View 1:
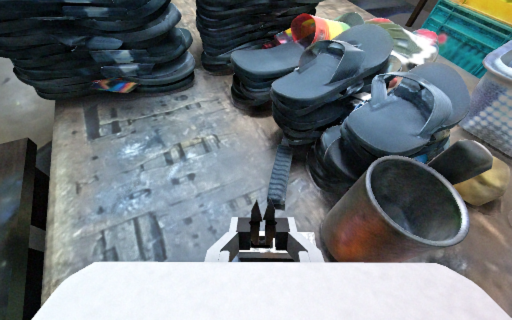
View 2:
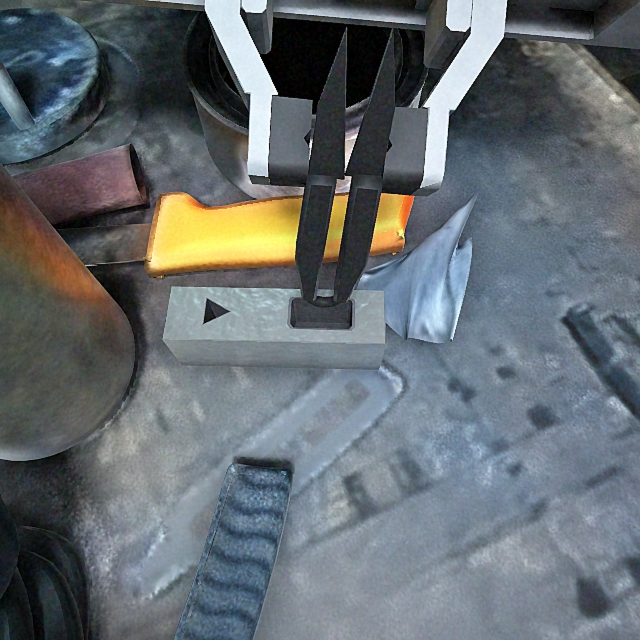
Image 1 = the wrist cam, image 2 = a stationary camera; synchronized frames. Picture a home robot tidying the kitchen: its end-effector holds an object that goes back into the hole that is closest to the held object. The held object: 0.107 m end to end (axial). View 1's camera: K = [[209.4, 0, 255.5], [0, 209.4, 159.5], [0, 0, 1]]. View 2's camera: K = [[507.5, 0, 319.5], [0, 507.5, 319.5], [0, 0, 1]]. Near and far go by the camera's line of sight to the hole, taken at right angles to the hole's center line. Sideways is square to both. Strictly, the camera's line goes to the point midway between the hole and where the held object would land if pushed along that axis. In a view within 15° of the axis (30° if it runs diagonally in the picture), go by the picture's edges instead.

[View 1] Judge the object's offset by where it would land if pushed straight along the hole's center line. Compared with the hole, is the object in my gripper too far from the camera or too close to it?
It's too close to the camera.

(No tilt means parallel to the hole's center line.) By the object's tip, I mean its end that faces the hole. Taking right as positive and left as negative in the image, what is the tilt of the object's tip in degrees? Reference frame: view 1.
4°

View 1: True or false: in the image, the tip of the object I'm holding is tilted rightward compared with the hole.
True

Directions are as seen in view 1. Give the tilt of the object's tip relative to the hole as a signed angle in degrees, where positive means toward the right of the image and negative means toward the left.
+4°

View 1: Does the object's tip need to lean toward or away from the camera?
It needs to lean toward the camera.

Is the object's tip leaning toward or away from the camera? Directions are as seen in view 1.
It's leaning away from the camera.
